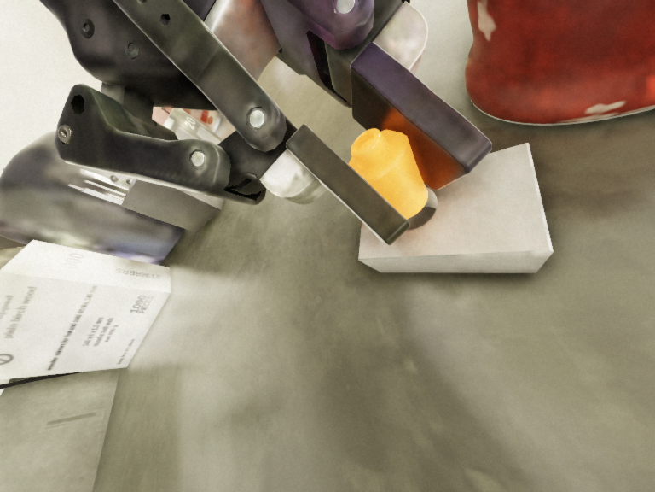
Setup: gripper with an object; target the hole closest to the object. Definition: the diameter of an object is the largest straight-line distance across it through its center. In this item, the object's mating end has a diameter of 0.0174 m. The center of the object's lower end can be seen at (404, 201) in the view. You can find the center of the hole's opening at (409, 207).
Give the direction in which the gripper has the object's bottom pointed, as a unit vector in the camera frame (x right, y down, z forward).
[0.64, 0.39, 0.66]
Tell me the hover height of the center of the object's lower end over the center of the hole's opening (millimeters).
5 mm
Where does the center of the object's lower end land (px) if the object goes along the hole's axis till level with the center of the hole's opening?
(408, 207)
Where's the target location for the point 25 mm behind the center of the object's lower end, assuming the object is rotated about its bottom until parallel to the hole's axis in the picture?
(374, 154)
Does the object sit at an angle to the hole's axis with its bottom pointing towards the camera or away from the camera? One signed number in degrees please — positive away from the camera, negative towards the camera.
-5.7
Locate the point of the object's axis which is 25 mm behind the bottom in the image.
(369, 150)
